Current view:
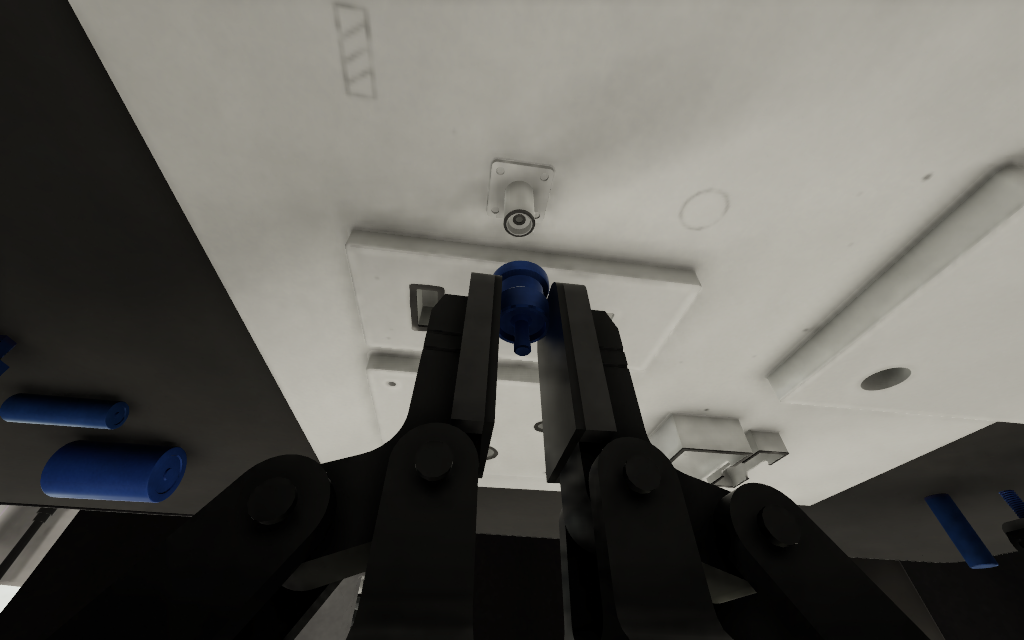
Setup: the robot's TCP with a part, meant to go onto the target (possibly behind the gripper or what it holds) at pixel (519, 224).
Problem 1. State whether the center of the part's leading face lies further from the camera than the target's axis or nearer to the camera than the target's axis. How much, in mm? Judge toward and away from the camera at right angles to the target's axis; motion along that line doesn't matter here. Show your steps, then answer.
Leading end at (520, 282), target at (519, 224)
Gap along the axis ≈ 14.5 mm
Pushed straight on, it lands at (519, 246)
Its miss has a component of 22.3 px further from the camera
Scale that way ≈ 3.09 px/mm
Offset = 22.3 / 3.09 = 7.2 mm
Answer: Further, 7.2 mm
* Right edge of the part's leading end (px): (548, 281)
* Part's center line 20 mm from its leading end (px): (521, 342)
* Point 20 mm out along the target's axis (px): (520, 274)
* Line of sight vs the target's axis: 34°
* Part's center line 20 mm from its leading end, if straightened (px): (520, 344)
